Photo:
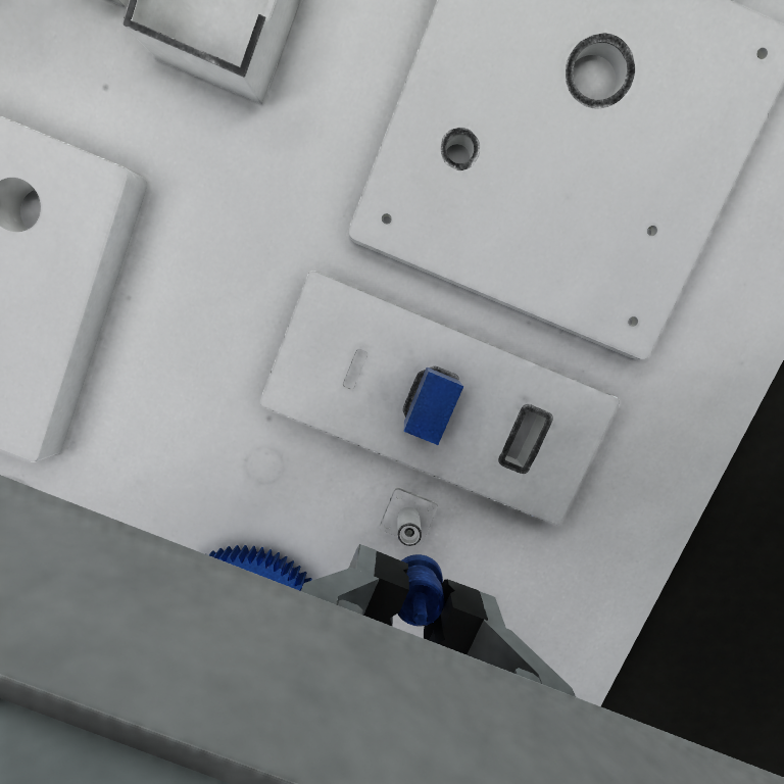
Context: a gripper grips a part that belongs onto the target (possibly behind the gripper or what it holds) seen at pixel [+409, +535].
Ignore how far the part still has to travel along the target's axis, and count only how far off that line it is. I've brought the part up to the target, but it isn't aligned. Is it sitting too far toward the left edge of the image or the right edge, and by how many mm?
The right edge, 1.8 mm

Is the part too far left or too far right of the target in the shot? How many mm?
Right, 1.8 mm

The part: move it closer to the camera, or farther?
Closer
